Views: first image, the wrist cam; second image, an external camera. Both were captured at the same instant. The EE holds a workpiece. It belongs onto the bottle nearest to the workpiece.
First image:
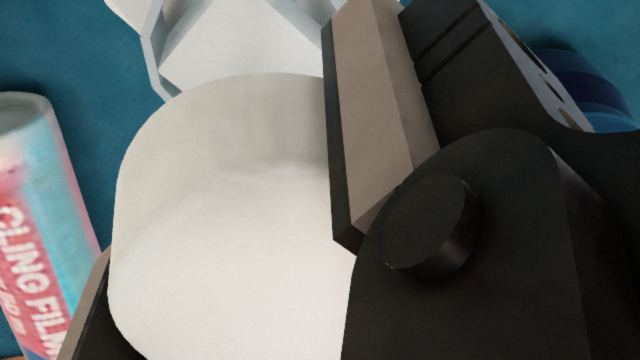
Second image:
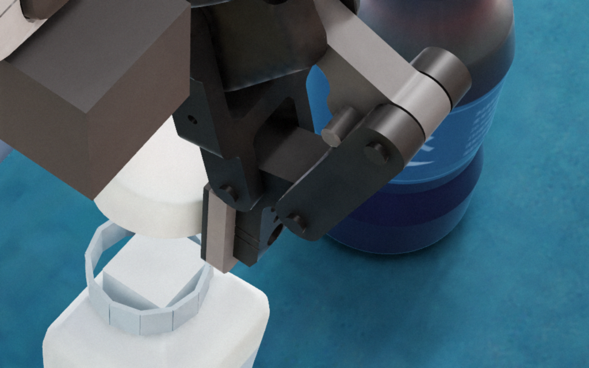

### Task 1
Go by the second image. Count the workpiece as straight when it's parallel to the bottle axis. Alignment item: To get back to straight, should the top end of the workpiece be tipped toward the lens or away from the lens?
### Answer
The top end should be tipped 7° toward the lens.
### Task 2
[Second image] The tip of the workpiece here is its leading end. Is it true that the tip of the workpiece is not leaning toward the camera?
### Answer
No
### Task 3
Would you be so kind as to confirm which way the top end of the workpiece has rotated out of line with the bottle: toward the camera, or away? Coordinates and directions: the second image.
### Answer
Away
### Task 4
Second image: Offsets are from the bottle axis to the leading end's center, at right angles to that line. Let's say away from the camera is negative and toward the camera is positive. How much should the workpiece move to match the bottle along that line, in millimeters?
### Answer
+4.5 mm
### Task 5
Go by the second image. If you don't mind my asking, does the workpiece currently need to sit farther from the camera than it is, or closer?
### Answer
closer
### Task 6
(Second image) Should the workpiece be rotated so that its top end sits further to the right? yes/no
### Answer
no
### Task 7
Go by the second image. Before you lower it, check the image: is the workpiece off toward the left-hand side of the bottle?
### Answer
No
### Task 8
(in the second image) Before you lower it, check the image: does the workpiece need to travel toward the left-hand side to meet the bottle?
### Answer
Yes
